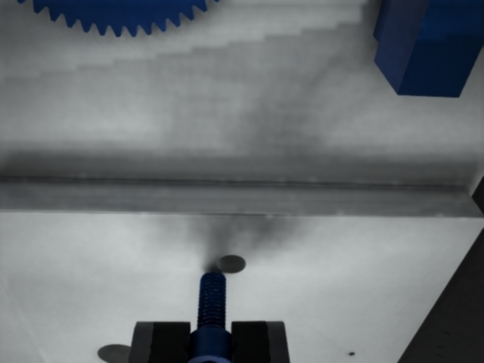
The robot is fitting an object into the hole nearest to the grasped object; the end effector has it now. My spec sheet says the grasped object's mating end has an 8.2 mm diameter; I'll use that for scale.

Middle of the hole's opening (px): (231, 264)
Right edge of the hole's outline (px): (245, 264)
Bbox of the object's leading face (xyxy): [200, 270, 226, 286]
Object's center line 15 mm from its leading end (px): (211, 321)
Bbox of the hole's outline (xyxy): [217, 255, 245, 273]
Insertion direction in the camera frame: [-0.03, -0.64, 0.77]
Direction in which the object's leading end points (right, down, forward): [-0.02, -0.63, 0.77]
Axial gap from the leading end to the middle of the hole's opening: 2.4 mm
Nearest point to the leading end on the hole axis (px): (231, 270)
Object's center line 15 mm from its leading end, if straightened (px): (211, 321)
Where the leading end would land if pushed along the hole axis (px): (213, 272)

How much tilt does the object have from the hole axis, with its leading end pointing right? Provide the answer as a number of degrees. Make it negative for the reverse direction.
0

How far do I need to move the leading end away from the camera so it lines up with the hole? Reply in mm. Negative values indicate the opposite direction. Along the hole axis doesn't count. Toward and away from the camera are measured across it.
-4.1

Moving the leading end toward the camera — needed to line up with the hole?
Yes
